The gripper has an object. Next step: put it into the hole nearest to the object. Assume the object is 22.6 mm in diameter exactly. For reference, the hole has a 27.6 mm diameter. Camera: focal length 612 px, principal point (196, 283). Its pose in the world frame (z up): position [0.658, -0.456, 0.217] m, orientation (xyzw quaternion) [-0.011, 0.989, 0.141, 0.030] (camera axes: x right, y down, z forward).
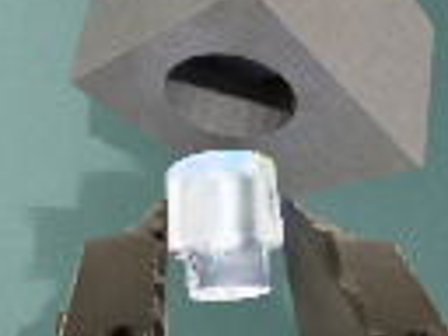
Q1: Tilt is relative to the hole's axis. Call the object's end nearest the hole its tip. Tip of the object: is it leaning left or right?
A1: Left.
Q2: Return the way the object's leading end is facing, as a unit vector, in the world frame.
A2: [0.11, -0.89, -0.45]
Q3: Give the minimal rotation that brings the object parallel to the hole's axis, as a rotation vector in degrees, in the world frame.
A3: [8, 7, -12]
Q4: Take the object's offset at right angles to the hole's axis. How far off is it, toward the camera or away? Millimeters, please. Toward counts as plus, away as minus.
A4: -3.1 mm
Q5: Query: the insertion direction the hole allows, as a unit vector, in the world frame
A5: [-0.13, -0.82, -0.56]
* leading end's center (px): (219, 167)
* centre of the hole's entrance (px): (229, 99)
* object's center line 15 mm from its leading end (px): (225, 238)
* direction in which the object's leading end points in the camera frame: [-0.07, -0.98, 0.19]
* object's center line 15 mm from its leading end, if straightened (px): (206, 234)
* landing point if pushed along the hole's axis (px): (230, 108)
